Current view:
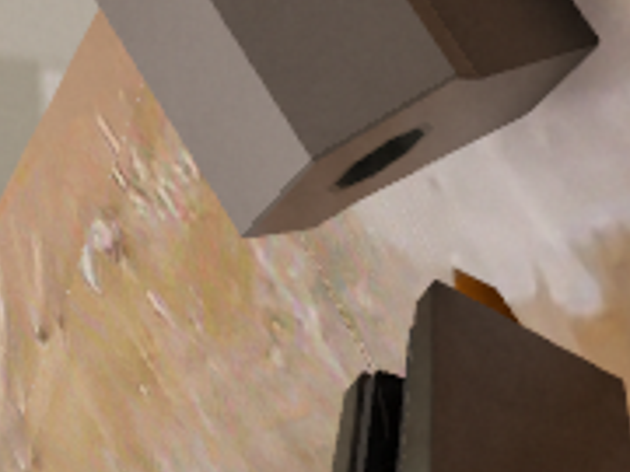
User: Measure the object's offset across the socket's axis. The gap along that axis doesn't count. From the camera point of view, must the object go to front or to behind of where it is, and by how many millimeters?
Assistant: To front, 3.3 mm

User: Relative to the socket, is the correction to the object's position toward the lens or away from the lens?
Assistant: Toward the lens

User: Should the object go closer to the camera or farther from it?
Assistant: Closer
